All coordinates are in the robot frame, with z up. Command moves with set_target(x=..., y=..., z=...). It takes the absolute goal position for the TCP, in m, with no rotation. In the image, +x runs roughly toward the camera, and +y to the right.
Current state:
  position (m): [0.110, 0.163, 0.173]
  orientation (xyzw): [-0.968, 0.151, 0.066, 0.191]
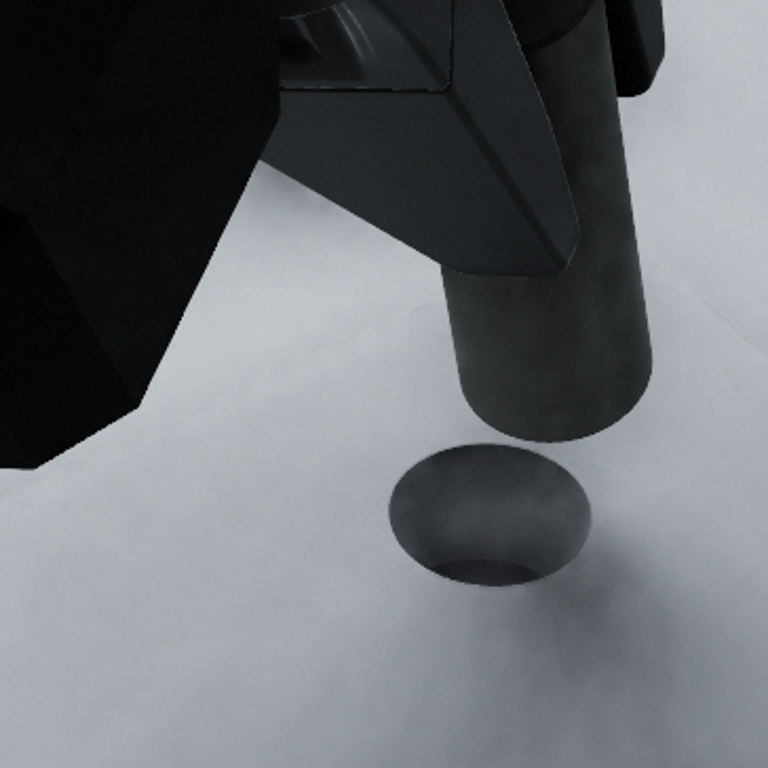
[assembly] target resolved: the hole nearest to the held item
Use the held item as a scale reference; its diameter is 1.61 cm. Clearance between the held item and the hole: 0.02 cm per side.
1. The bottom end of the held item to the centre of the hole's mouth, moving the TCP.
set_target(x=0.115, y=0.158, z=0.161)
